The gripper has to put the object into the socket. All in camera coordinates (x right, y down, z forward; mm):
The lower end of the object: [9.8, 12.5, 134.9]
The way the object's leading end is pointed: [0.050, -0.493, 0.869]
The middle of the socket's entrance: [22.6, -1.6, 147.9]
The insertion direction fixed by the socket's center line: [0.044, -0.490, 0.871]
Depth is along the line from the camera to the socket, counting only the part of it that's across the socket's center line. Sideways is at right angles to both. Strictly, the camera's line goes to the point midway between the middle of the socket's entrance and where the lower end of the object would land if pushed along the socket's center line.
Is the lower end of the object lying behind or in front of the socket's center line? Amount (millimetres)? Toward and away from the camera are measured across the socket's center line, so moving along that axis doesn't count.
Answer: 4.1 mm behind
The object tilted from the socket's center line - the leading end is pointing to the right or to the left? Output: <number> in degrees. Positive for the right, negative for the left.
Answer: 0
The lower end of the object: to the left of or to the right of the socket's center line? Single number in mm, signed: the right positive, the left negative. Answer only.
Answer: -12.8
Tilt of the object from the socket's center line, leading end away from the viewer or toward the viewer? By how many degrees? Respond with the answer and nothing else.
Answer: 0°
